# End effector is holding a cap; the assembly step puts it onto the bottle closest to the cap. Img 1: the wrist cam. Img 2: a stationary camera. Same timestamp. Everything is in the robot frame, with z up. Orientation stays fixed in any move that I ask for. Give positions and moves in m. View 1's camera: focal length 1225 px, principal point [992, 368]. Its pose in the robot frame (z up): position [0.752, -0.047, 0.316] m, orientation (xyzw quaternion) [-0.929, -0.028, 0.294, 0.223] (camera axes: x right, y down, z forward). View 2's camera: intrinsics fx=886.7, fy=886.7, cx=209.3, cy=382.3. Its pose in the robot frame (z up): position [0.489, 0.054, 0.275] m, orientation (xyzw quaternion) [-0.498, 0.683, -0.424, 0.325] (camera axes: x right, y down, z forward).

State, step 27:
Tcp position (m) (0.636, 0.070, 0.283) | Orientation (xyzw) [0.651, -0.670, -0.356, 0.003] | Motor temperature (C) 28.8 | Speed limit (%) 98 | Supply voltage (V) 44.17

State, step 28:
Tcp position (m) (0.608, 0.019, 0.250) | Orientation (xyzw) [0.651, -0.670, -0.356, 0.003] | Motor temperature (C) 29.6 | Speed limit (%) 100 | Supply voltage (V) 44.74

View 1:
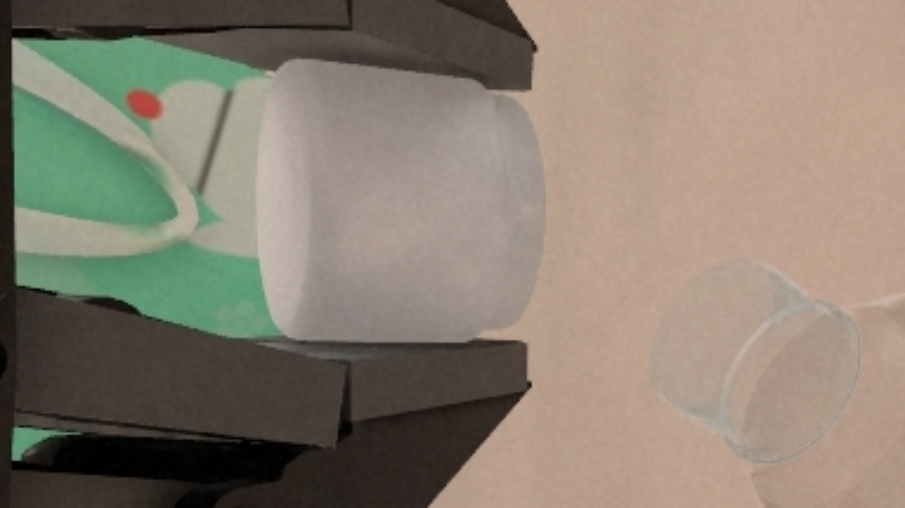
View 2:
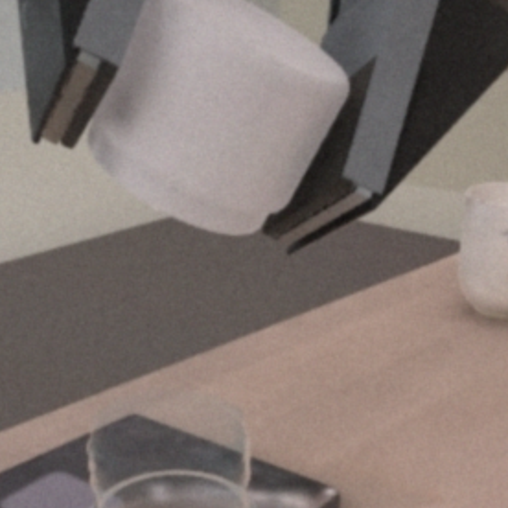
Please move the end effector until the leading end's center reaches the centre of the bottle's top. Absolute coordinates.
(0.604, 0.023, 0.209)

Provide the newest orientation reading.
[0.651, -0.670, -0.356, 0.003]
